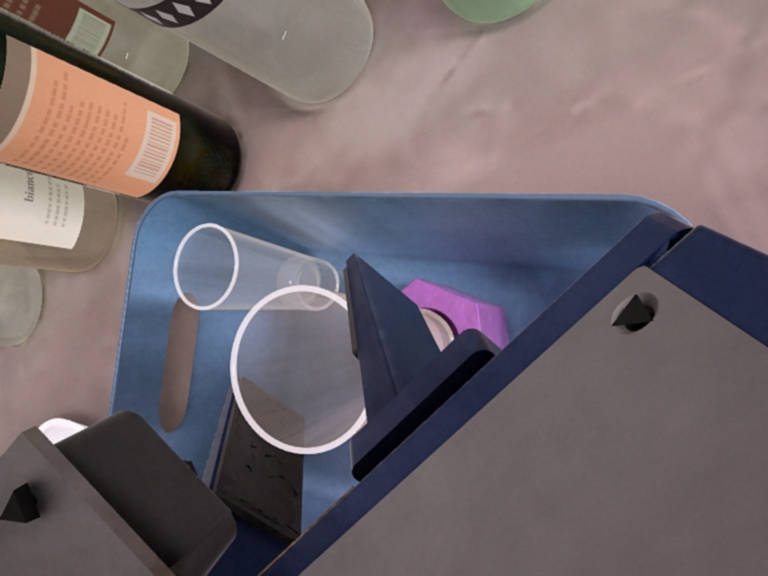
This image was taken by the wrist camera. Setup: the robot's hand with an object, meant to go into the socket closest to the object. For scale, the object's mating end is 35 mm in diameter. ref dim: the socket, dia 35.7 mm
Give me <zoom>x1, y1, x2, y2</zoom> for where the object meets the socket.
<zoom>240, 140, 590, 490</zoom>
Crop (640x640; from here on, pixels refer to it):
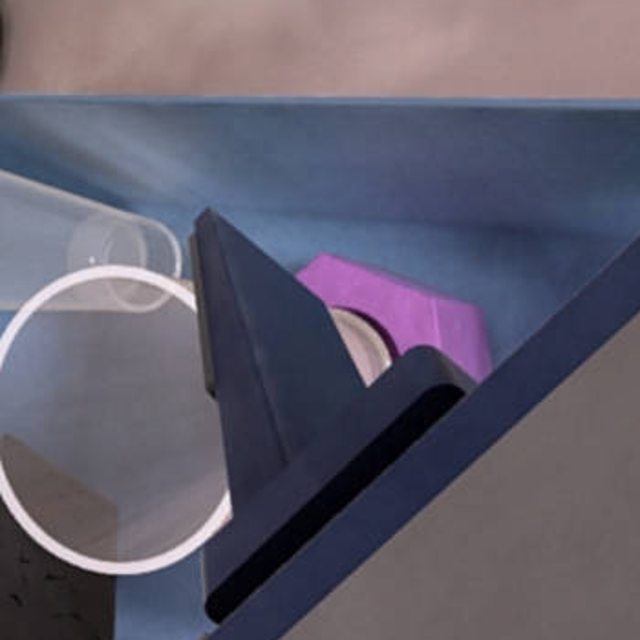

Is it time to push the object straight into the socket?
No. Swing the object's tail end 3 degrees toward the top of the picture and 7 degrees to the far side, pivoting on its leading end. Then slide it straight in.
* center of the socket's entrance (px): [335, 378]
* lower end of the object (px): [326, 377]
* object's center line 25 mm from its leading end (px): [291, 384]
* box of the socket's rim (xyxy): [271, 306, 403, 451]
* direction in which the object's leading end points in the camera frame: [0.37, 0.04, 0.93]
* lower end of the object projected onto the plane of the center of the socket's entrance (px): [334, 377]
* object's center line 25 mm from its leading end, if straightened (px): [279, 378]
